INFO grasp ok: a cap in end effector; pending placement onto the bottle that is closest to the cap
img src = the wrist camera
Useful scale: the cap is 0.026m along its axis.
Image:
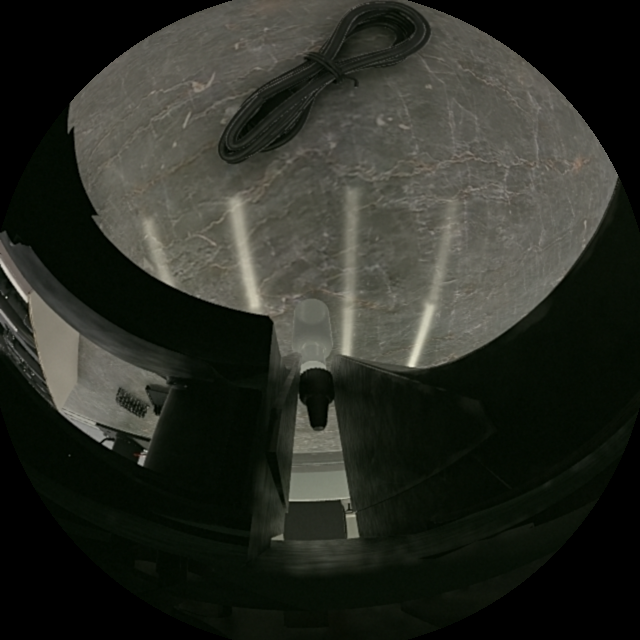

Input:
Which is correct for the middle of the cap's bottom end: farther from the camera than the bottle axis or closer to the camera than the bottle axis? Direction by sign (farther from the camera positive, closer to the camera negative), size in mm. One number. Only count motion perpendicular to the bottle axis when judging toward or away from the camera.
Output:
+4.4

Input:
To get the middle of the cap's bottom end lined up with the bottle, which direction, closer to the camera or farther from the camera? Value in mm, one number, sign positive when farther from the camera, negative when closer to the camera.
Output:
-4.4

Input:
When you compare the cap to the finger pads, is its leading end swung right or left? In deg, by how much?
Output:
Left, 1°
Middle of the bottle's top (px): [312, 369]
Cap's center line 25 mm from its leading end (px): [318, 428]
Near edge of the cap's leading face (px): [315, 367]
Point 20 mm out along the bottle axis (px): [314, 408]
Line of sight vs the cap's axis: 53°
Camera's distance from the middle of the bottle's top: 10.2 cm
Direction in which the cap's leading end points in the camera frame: [-0.05, -0.62, 0.78]
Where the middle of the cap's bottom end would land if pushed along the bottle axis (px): [315, 375]
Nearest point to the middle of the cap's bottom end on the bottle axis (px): [313, 371]
